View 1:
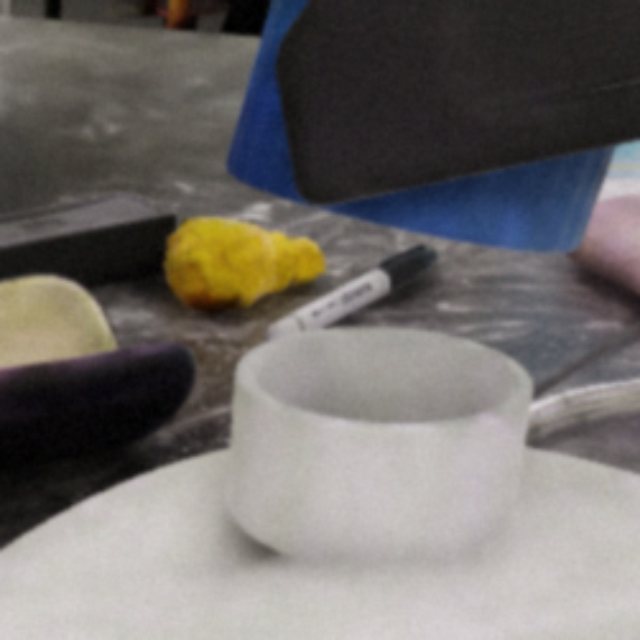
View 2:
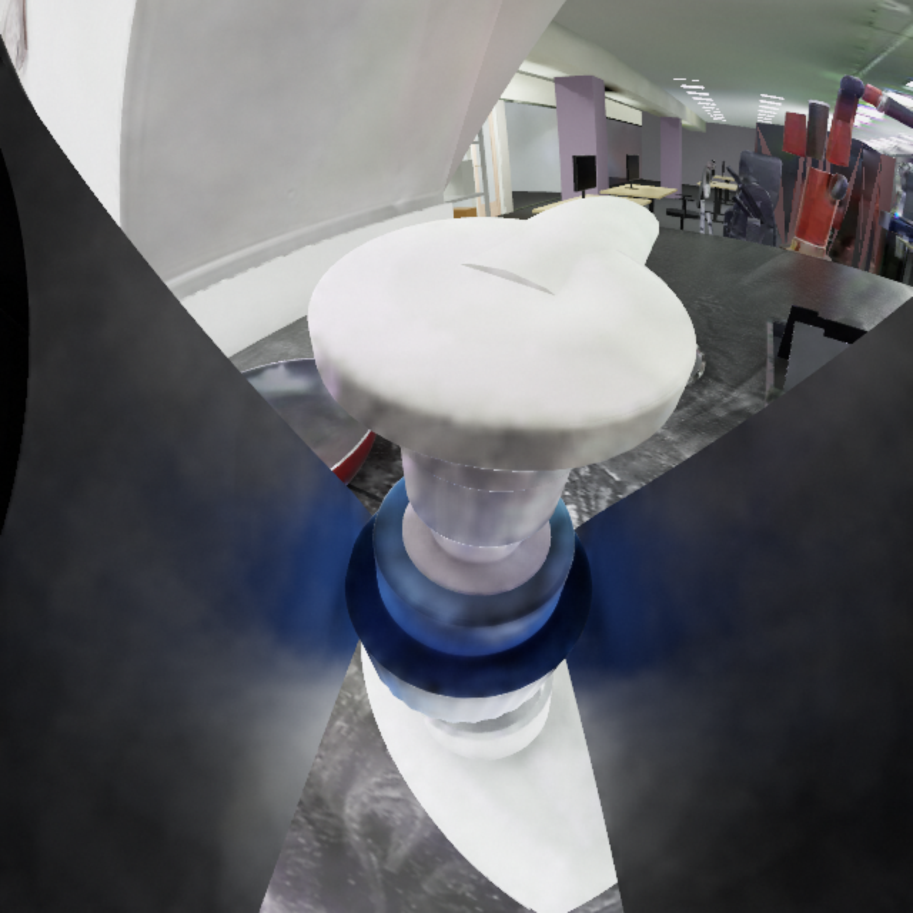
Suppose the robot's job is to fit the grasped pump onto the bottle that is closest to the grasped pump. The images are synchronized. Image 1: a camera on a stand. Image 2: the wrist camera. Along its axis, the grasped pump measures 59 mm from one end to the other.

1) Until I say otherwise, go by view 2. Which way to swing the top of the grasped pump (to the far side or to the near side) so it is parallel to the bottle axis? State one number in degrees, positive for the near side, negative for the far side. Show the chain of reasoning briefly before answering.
If it were straight, the grasped pump would be seen about 32° from end-on
It's seen about 19° from end-on
Its top leans 32 - 19 = 13° to the near side, so its leading end points to the far side
=> -13
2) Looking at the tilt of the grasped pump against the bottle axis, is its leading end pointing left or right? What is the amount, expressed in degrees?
Left, 6°
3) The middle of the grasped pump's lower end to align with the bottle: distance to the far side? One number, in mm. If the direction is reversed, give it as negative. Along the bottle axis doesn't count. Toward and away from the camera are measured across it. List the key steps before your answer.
View 2: leading end at (463, 630), bottle at (481, 674)
View 1: leading end at (395, 209), bottle at (380, 372)
Let g be the gap along the axis, d the offset away from view 2's camera, and s the offset to the right in view 2
s ≈ -1.7 mm
In view 2 it looks 7.3 mm out along the axis: 0.44 g + 0.9 d + 0.02 s = 7.3
In view 1 it looks 14.0 mm out along the axis: 0.93 g - 0.08 d + 0.35 s = 14.0
Solving: g = 15.7 mm, d = 0.5 mm
=> -0.5
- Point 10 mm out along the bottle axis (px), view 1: (392, 267)
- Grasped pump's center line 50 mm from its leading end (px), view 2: (496, 379)
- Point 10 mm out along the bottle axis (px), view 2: (477, 648)
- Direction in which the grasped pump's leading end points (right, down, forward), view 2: [-0.03, 0.65, 0.76]
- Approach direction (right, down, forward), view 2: [0.10, 0.79, 0.60]
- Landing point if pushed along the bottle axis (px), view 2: (471, 672)
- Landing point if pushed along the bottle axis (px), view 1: (377, 379)
